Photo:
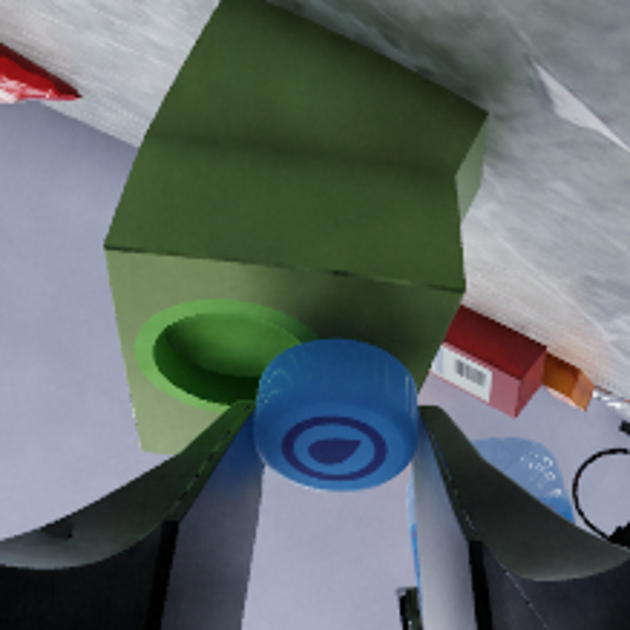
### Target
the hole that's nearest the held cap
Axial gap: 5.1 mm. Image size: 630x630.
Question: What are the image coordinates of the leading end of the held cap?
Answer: (337, 397)

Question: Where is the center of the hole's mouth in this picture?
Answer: (232, 364)

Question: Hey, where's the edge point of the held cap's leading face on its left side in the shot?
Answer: (258, 387)

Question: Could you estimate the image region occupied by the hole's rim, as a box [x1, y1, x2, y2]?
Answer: [153, 313, 312, 406]

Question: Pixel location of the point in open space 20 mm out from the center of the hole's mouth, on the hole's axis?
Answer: (219, 447)

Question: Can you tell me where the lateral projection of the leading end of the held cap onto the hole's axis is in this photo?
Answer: (229, 384)

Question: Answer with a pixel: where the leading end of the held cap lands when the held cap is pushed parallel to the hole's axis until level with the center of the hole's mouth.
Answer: (338, 377)

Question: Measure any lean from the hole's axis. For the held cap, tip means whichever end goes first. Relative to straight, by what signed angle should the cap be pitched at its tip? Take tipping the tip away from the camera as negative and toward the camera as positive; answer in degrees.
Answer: +10°

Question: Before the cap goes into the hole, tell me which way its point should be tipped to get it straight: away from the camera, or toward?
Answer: Toward

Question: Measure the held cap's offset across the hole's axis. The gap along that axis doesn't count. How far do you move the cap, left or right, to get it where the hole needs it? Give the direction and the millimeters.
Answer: 23 mm left

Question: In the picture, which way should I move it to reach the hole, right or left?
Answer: left

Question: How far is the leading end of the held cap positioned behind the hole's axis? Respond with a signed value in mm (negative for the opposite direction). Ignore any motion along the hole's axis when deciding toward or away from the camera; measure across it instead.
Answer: 1

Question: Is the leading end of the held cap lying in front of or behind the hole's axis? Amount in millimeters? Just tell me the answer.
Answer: 1 mm behind

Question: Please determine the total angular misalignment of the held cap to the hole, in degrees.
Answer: 10
